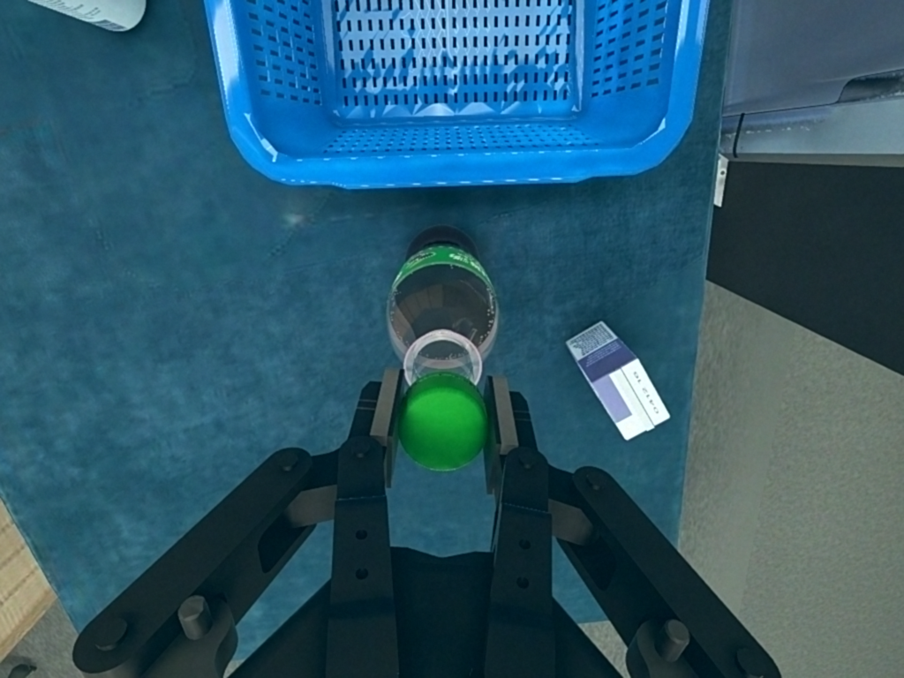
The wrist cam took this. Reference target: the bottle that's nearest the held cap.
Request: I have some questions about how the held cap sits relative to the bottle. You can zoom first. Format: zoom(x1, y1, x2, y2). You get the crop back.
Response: zoom(350, 330, 510, 490)
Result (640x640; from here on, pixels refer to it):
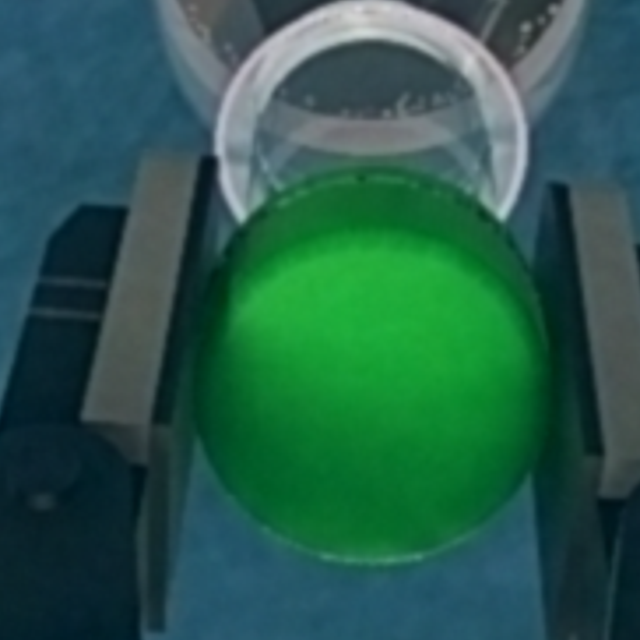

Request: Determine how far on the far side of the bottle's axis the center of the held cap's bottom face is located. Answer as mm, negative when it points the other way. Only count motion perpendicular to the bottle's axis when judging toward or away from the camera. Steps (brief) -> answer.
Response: Leading end at [372, 327], bottle at [371, 224]
Gap along the axis ≈ 16.3 mm
Pushed straight on, it lands at [371, 241]
Its miss has a component of 16.7 px farther from the camera
Scale that way ≈ 9.1 px/mm
Offset = 16.7 / 9.1 = 1.8 mm
So: 1.8

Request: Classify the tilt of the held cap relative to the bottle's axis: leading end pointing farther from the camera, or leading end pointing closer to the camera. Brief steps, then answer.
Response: Leading end at [372, 327]
10 mm back along its center line: [372, 371]
If it were straight, that would be at [372, 387]
The difference has a component of 15.3 px closer to the camera
At about 10.15 px/mm, that's 15.3 / 10.15 = 1.5 mm
Its rear end leans asin(1.5 / 10) = 9° that way, so its leading end points farther from the camera
So: Farther

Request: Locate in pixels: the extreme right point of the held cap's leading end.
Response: [541, 325]

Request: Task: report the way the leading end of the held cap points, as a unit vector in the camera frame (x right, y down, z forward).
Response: [-0.02, -0.23, 0.97]
